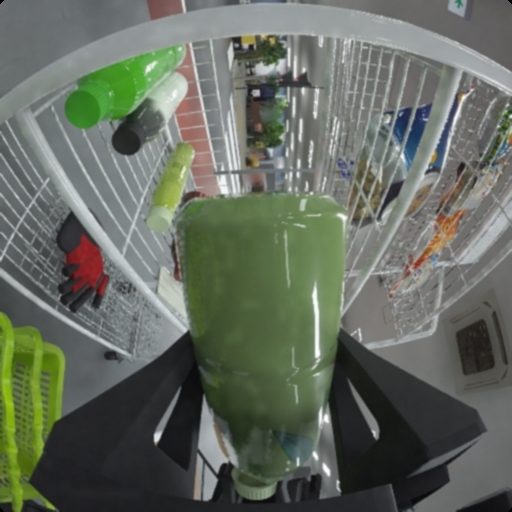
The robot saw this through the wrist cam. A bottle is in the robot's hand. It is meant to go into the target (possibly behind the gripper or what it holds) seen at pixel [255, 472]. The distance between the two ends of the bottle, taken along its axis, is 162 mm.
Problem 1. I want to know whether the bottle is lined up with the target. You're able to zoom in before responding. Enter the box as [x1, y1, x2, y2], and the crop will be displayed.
[200, 320, 380, 500]
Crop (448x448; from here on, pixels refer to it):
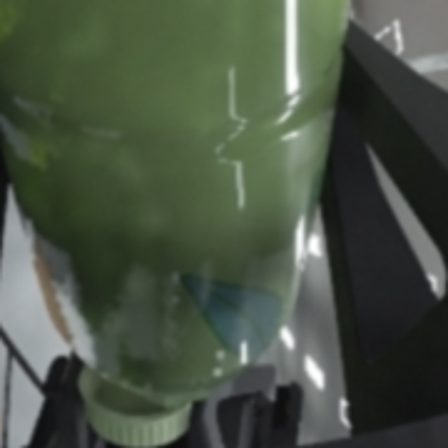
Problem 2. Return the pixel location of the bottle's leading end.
(173, 365)
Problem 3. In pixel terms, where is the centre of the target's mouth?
(139, 378)
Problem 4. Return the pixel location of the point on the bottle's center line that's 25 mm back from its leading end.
(171, 324)
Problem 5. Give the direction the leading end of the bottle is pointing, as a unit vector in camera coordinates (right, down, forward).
[0.05, 0.96, 0.28]
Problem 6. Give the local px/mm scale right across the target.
3.8
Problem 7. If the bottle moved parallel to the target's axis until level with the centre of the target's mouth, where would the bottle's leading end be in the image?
(173, 378)
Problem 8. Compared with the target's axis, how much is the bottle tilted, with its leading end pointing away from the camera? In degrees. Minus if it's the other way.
15
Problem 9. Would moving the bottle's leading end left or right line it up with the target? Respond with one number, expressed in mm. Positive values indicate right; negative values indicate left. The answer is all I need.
-9.1
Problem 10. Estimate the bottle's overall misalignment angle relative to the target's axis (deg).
15
